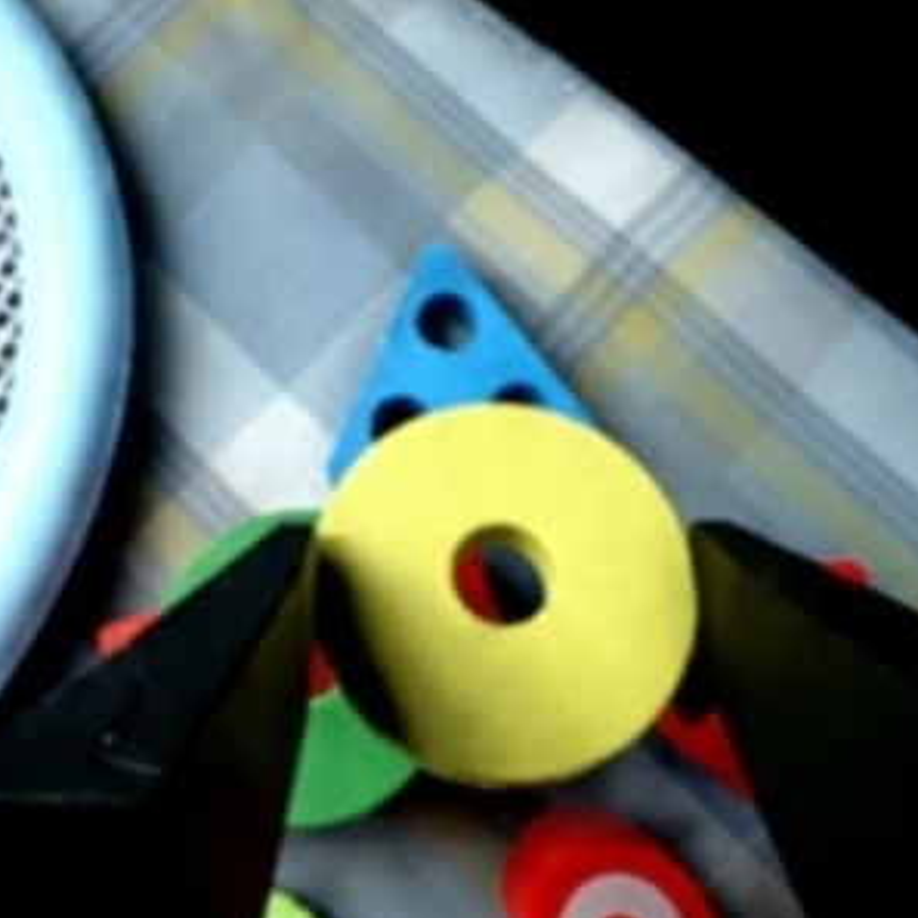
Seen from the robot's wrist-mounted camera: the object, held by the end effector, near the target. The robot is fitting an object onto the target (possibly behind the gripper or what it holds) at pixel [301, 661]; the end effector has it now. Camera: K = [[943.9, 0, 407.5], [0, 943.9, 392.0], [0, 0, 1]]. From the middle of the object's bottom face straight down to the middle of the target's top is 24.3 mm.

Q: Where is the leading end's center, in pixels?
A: [497, 593]
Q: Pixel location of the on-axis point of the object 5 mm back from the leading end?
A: [501, 580]
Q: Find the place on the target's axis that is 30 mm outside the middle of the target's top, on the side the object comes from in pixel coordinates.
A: [279, 668]
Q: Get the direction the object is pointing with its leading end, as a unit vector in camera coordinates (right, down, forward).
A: [-0.02, 0.48, 0.88]
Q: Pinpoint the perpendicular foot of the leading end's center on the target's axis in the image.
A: [284, 667]
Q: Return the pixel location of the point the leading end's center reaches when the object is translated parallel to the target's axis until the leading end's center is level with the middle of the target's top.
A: [477, 600]
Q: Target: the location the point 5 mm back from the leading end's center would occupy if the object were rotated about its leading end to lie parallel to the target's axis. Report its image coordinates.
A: [502, 591]
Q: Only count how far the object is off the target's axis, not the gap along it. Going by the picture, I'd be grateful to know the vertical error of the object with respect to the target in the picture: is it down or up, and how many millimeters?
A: Up, 8.5 mm
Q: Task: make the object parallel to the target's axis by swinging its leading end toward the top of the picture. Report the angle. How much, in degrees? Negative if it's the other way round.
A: 14
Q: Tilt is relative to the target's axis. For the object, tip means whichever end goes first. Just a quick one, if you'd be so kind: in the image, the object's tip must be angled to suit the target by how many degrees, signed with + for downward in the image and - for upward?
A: -14°
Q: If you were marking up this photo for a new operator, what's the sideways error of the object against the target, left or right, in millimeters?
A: Right, 25.4 mm
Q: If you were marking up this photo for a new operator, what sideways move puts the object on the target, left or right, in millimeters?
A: Left, 25.4 mm
